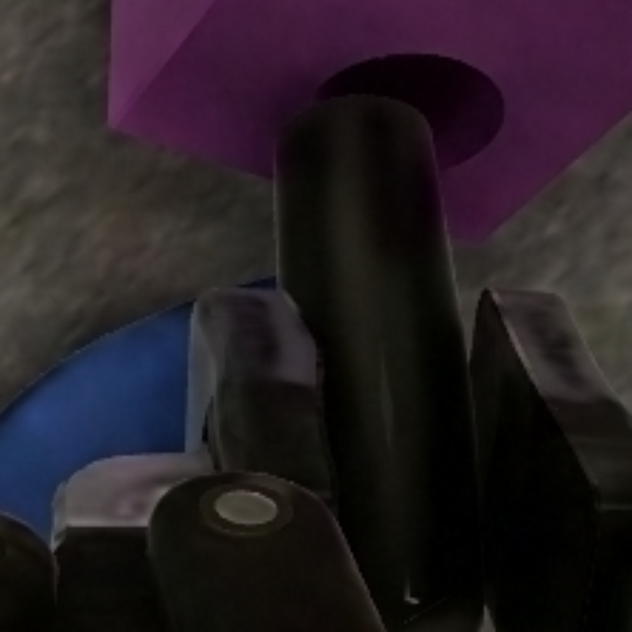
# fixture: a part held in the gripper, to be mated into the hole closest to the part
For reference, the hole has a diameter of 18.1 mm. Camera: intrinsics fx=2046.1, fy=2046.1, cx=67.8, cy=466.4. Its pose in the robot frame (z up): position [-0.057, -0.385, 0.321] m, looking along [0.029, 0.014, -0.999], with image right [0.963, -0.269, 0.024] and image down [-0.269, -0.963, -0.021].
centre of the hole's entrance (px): [403, 118]
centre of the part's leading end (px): [351, 140]
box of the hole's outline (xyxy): [303, 54, 504, 176]
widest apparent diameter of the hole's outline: 201 px
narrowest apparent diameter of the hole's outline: 123 px
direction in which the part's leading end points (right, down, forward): [-0.02, -0.90, 0.44]
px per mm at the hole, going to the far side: 6.8
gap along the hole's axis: 2.3 mm
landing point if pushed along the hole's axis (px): [350, 120]

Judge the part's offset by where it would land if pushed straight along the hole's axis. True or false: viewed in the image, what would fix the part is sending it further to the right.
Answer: True

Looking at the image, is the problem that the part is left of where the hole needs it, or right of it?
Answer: It's left of it.

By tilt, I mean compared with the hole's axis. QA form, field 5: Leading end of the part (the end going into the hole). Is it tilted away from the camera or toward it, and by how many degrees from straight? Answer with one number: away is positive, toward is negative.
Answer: -2.4°

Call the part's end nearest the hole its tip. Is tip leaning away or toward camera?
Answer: toward

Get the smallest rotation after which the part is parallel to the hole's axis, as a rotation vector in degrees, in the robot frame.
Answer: [-2, -1, -3]

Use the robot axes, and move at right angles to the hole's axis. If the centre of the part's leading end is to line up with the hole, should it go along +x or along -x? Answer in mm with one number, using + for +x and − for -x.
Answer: 4.5

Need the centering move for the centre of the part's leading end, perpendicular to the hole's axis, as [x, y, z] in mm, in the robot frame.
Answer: [4.5, -1.2, 0.7]

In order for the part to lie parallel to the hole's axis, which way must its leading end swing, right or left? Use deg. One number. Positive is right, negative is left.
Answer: 2.9
